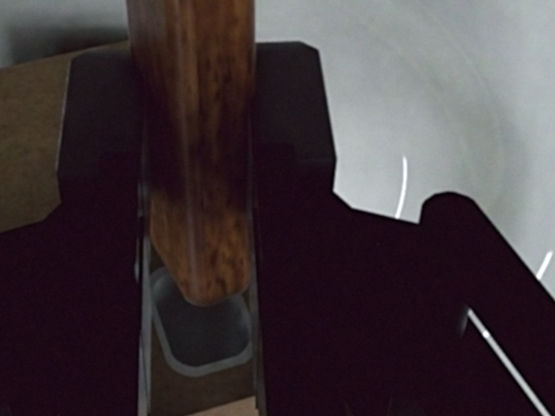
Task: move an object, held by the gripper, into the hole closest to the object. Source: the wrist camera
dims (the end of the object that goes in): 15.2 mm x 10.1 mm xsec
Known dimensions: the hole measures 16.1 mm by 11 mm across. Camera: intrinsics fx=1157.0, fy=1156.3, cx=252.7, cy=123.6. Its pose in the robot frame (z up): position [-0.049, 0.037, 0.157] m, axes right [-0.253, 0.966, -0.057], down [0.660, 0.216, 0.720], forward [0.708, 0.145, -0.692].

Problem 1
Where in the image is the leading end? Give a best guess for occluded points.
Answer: (200, 266)
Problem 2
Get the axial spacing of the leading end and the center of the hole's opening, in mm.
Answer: 13 mm
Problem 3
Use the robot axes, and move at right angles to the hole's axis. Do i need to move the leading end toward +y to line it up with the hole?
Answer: No
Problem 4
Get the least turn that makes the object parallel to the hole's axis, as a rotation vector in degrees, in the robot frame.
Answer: [0, 0, 0]
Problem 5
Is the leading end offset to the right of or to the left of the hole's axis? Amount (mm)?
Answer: 0 mm
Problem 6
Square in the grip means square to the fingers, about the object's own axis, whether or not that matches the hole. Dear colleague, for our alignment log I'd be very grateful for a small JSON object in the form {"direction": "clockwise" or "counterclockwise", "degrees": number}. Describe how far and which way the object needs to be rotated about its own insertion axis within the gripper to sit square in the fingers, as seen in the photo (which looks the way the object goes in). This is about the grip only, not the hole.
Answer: {"direction": "clockwise", "degrees": 25}
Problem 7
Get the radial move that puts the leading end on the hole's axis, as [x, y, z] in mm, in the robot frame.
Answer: [0.2, -0.6, -1.9]
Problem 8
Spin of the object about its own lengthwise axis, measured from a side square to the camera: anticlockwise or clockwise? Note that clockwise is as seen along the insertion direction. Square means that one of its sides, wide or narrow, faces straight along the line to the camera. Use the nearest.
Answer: Anticlockwise
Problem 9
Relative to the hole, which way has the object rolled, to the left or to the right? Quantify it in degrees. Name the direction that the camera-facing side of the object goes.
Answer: Right, 10 degrees
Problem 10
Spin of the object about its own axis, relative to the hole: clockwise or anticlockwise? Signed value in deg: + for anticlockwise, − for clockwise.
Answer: 10
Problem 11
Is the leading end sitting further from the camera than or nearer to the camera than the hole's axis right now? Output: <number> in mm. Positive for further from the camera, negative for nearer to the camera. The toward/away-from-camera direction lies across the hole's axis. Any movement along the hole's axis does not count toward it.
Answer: -2
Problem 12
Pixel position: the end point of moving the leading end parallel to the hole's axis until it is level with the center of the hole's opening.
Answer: (203, 325)
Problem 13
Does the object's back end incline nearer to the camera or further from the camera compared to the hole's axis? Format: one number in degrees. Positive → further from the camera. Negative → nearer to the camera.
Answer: 0
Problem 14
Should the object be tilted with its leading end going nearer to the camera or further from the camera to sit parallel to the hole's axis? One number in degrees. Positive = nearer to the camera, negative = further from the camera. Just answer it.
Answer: 0
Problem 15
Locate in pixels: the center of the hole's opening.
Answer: (200, 314)
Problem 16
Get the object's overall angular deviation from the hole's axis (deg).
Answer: 1 degree
